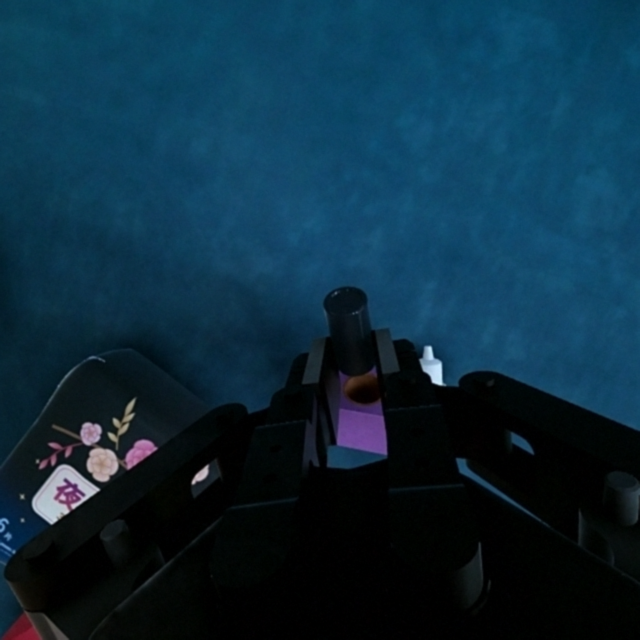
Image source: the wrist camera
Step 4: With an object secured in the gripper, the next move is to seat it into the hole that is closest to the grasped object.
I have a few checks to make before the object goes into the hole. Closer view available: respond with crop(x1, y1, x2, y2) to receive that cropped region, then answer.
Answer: crop(220, 240, 430, 450)
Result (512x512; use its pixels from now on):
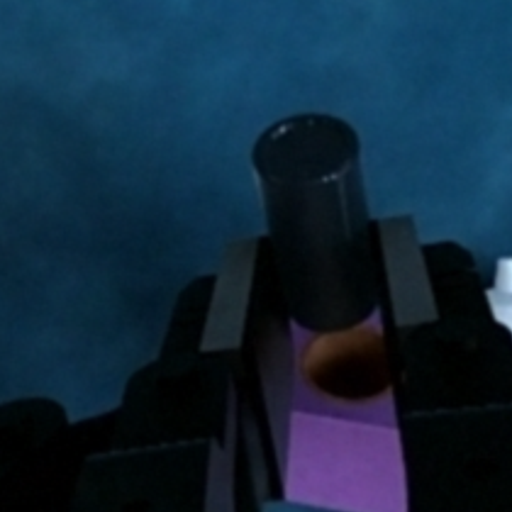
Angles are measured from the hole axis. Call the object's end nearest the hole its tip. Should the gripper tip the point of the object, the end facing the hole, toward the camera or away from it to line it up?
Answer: Toward the camera
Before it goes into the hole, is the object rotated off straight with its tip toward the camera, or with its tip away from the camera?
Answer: It's rotated with its tip away from the camera.
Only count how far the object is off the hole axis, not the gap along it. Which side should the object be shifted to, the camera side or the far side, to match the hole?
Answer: The far side, 3.1 mm.
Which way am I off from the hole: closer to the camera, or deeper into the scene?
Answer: Closer to the camera.
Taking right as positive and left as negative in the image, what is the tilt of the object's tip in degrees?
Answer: 6.4°
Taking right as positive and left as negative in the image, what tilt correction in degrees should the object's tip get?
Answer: -6.4°
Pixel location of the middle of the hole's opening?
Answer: [352, 362]
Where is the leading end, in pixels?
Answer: [331, 295]
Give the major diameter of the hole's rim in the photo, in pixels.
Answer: 95 px
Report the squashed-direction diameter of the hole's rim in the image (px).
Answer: 71 px
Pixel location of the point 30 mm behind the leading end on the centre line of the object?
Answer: [306, 154]
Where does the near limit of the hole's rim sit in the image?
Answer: [352, 399]
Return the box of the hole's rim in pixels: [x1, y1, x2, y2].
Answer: [305, 327, 399, 399]
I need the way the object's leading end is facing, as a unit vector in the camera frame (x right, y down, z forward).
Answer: [0.17, 0.72, 0.67]
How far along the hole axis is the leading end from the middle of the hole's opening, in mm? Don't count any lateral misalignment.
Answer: 19.1 mm
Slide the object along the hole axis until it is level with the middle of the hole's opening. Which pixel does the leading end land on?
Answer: [332, 375]
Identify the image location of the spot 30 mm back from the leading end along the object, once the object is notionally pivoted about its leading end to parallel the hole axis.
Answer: [330, 143]
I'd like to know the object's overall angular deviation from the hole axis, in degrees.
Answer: 7.5°
